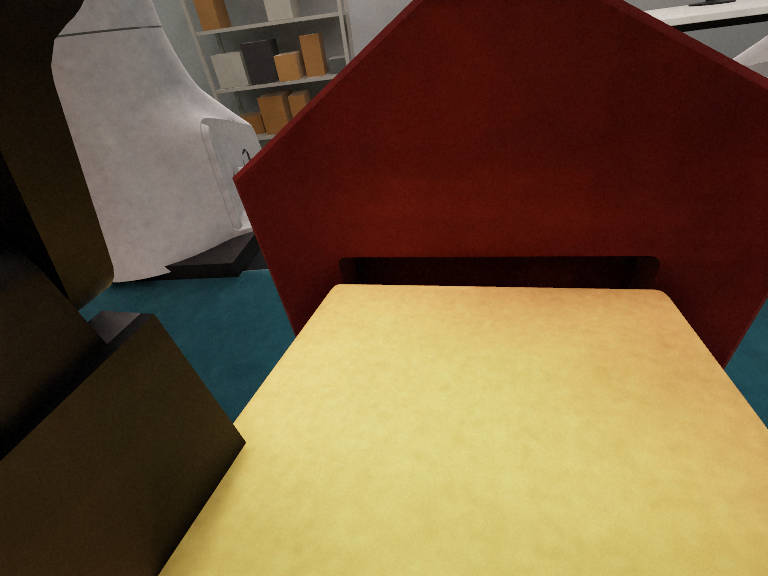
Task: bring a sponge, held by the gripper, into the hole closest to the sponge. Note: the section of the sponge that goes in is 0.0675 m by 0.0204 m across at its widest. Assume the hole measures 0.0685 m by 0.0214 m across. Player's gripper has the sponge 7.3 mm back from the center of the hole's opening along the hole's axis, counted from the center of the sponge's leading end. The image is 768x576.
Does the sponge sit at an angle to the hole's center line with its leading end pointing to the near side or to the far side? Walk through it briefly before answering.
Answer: If it were straight, the sponge would be seen about 42° from end-on
It's seen about 35° from end-on
Its back end leans 42 - 35 = 7° to the near side, so its leading end points to the far side
Final answer: far side
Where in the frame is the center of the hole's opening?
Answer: (481, 294)
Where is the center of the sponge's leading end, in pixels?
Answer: (480, 322)
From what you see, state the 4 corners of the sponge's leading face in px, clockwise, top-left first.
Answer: (333, 281), (665, 286), (640, 367), (347, 348)
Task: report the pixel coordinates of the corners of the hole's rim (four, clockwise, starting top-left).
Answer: (336, 257), (663, 255), (635, 334), (353, 322)
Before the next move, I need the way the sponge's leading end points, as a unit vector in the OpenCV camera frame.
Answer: [0.23, -0.50, 0.83]
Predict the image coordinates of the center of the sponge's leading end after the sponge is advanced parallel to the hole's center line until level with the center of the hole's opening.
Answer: (480, 302)
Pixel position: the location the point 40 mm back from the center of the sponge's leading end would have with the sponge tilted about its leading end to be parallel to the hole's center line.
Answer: (475, 514)
